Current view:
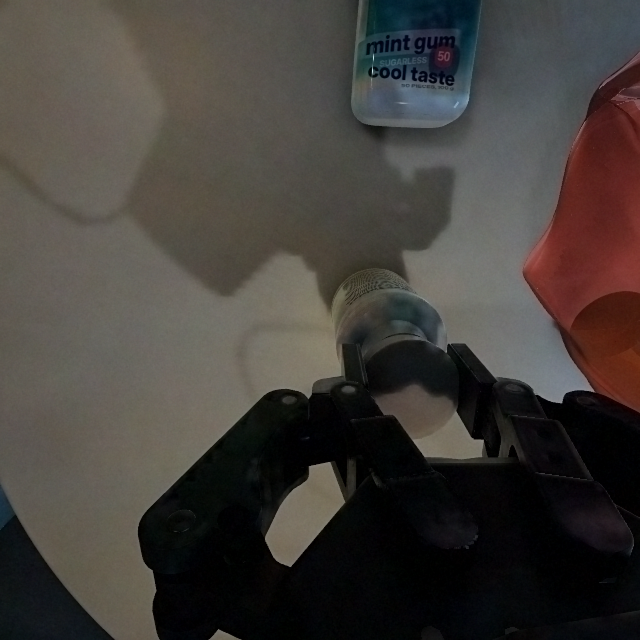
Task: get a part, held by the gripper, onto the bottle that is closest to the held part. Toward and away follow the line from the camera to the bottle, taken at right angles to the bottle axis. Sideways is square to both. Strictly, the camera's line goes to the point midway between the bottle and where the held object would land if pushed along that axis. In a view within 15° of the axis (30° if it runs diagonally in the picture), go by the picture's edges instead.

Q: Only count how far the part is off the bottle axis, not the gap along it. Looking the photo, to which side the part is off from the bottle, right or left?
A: Left

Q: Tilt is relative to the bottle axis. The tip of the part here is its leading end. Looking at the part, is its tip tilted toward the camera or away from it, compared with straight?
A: away

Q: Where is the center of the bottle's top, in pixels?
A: (401, 365)

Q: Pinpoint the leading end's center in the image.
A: (403, 381)

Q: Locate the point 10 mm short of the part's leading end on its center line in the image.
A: (408, 388)

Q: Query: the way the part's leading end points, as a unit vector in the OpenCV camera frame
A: [0.01, -0.11, 0.99]

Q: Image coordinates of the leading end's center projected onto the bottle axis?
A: (409, 380)

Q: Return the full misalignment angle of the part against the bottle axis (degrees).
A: 11.6
